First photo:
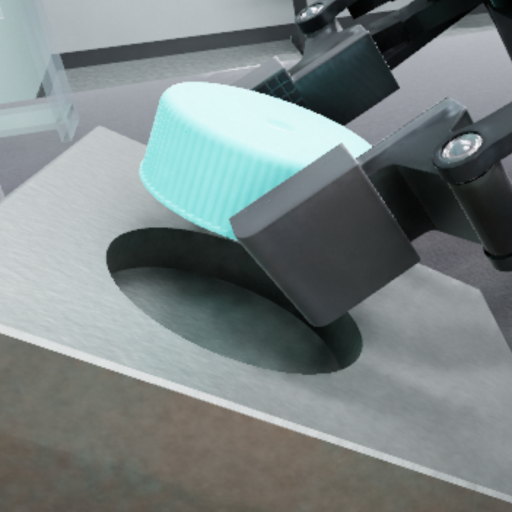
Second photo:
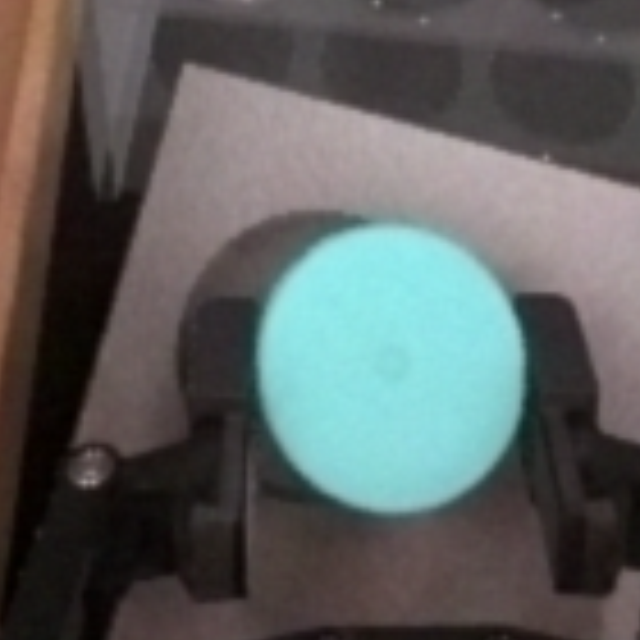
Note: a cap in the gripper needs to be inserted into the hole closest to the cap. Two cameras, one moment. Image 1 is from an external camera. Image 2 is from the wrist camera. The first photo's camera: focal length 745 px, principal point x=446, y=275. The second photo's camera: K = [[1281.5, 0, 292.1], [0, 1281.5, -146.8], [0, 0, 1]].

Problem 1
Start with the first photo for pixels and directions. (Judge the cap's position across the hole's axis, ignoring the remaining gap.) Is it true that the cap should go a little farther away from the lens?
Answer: No

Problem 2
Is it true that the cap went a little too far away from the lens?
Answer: Yes

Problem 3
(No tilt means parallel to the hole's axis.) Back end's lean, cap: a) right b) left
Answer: b

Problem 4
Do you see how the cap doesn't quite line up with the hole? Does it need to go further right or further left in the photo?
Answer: It needs to go further right.

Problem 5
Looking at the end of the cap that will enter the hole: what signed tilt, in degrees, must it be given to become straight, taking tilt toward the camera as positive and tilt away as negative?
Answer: 3.6°
